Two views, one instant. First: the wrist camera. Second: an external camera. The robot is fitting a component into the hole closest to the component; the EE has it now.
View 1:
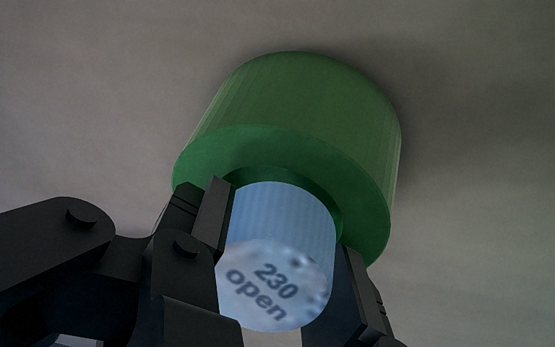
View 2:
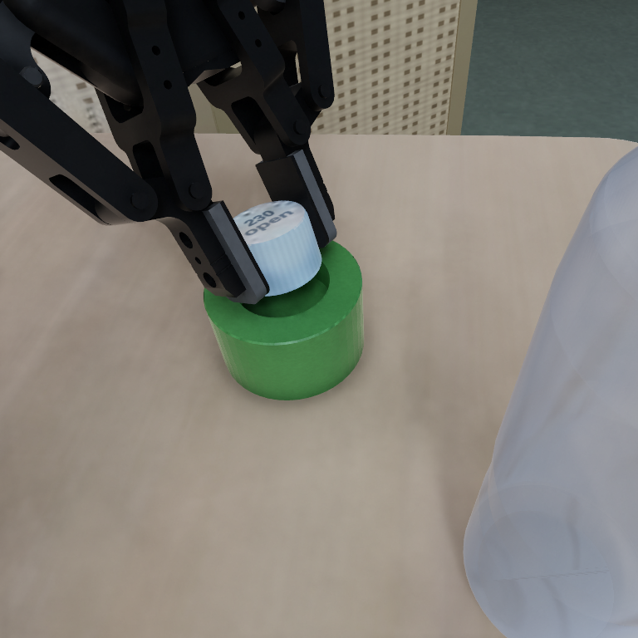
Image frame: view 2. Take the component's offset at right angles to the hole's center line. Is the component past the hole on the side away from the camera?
Yes
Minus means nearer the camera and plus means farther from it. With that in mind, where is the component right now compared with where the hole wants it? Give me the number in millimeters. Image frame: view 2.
+0.9 mm
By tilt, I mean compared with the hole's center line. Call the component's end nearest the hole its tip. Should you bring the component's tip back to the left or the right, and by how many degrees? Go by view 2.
The left, 6.9°
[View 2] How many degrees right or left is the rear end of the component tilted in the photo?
6.9° left.
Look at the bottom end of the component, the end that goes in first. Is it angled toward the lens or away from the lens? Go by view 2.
toward
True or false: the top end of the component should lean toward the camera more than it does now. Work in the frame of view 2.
True
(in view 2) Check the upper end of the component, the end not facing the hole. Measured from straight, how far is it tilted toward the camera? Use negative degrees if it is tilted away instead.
-11.1°
